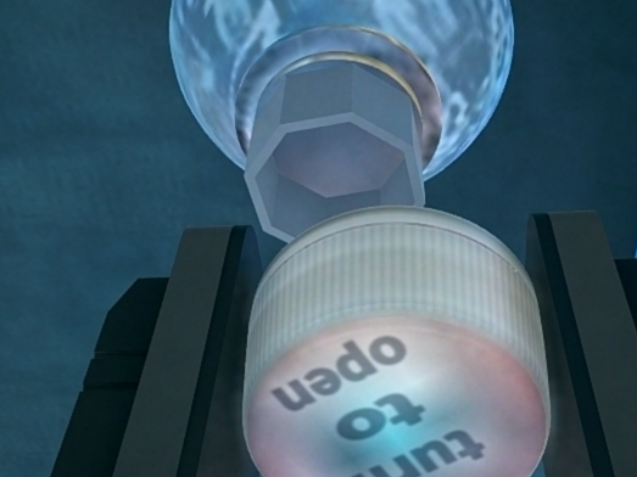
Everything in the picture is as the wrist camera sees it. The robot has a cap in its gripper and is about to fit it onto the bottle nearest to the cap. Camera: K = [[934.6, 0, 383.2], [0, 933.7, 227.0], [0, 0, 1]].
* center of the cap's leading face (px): (395, 326)
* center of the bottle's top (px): (335, 189)
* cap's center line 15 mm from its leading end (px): (396, 424)
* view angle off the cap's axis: 38°
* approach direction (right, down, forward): [-0.01, -0.61, 0.79]
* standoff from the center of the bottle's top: 33.4 mm
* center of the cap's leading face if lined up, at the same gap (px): (327, 362)
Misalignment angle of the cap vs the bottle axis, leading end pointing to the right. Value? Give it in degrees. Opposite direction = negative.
+1
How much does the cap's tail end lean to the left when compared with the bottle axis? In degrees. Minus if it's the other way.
+1
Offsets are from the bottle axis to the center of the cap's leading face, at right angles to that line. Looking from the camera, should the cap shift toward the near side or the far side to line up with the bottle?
Far side
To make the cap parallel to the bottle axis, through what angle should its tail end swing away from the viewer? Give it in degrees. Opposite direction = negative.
+6
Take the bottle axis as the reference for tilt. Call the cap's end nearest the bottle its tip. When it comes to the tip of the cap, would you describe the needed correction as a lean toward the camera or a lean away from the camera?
Toward
